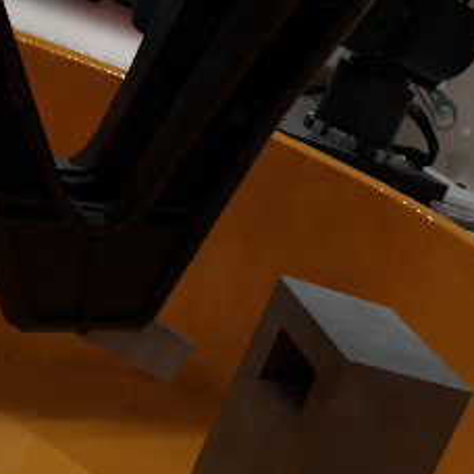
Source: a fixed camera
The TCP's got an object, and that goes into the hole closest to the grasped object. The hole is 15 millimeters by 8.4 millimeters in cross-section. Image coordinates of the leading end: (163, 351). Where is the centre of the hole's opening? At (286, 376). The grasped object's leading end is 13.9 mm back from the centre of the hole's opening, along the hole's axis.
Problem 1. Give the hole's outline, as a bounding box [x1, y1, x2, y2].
[258, 325, 318, 430]

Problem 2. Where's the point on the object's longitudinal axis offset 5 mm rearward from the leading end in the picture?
(131, 334)

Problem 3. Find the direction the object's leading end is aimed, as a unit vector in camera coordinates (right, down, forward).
[0.61, 0.47, 0.64]

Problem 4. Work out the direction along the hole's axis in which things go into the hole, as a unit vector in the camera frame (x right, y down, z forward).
[0.77, 0.26, 0.59]

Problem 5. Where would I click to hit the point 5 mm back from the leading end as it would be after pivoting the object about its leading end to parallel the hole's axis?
(126, 342)

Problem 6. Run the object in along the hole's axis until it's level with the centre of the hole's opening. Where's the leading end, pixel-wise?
(257, 373)

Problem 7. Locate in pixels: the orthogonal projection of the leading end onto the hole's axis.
(188, 352)

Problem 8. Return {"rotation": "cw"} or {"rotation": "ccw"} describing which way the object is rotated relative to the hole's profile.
{"rotation": "ccw"}

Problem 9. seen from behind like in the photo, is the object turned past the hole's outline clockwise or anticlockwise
anticlockwise

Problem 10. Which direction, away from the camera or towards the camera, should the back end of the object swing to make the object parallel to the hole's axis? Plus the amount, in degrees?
7.6° away

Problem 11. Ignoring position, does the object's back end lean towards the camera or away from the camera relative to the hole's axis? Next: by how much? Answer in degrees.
7.6° towards

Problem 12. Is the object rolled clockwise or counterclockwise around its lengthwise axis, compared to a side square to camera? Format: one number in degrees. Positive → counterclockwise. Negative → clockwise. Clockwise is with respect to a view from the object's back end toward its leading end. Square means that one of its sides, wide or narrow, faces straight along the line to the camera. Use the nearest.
-1.3

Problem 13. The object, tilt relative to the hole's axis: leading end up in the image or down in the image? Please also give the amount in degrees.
13.2° down

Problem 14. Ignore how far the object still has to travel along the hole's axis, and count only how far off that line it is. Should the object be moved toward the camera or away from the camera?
toward the camera

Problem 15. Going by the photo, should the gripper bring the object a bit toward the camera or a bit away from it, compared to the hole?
A bit toward the camera, 9.0 mm.
